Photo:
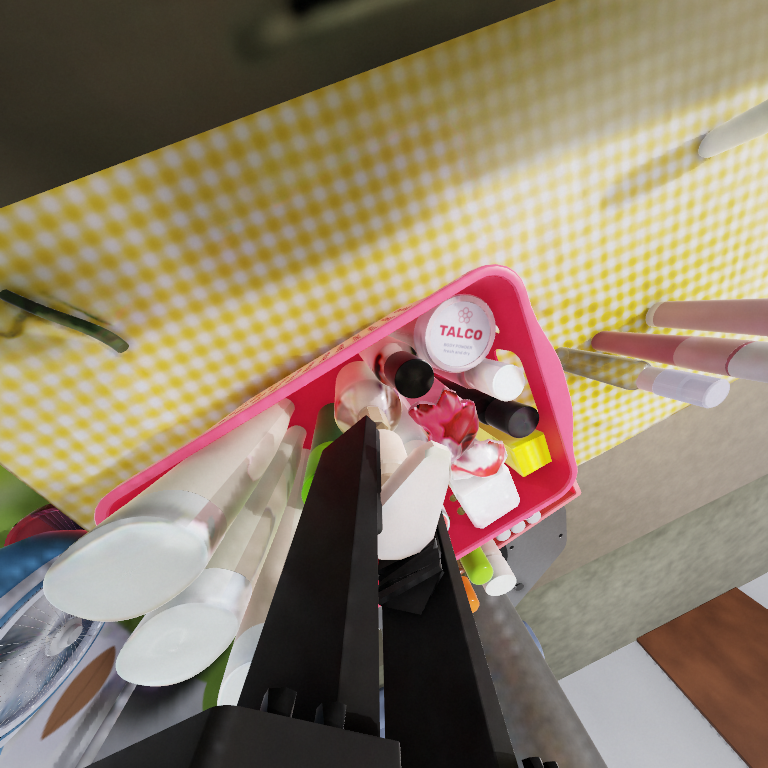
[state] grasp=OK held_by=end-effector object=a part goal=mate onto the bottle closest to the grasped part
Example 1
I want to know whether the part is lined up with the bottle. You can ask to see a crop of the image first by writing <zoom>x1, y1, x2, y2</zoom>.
<zoom>270, 320, 490, 540</zoom>
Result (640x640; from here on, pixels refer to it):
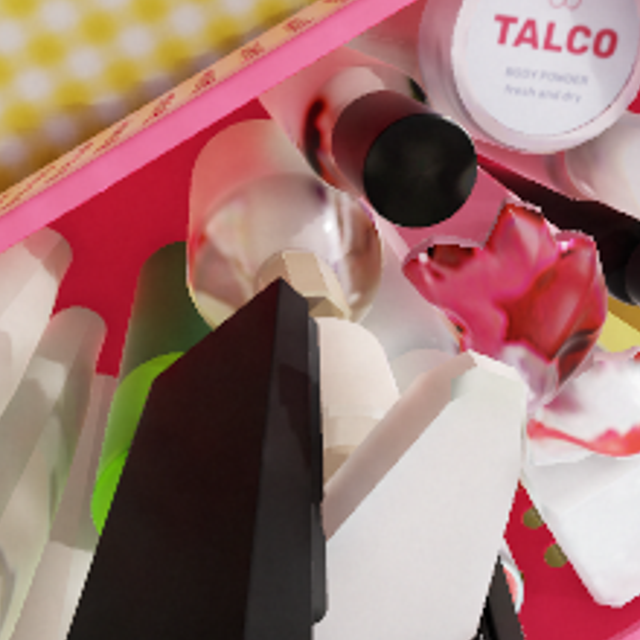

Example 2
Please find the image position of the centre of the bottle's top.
(309, 327)

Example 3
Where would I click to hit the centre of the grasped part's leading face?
(321, 374)

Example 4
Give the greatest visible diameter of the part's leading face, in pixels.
134 px

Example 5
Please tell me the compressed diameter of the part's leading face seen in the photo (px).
109 px

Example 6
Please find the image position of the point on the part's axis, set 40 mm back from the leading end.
(355, 582)

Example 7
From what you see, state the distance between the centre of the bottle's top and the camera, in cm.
15.7 cm

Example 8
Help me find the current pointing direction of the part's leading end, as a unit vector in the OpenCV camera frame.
[-0.12, -0.38, 0.92]

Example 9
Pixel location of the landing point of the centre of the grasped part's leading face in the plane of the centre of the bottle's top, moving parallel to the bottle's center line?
(296, 290)

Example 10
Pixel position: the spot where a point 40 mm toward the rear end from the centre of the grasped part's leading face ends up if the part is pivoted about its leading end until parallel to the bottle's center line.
(375, 562)

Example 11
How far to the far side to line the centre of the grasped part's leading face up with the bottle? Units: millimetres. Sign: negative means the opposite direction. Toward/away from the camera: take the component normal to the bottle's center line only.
10

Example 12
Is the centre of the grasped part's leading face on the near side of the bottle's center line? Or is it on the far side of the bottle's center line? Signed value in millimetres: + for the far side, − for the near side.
-10

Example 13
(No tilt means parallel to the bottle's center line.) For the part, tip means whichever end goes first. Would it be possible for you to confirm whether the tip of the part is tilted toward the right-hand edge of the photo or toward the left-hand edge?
It is tilted toward the right-hand edge.

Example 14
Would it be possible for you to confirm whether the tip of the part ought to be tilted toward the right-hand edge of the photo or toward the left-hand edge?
It ought to be tilted toward the left-hand edge.

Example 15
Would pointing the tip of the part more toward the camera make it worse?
Yes

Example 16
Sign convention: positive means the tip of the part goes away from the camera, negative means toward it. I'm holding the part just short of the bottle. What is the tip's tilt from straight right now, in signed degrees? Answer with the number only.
-3
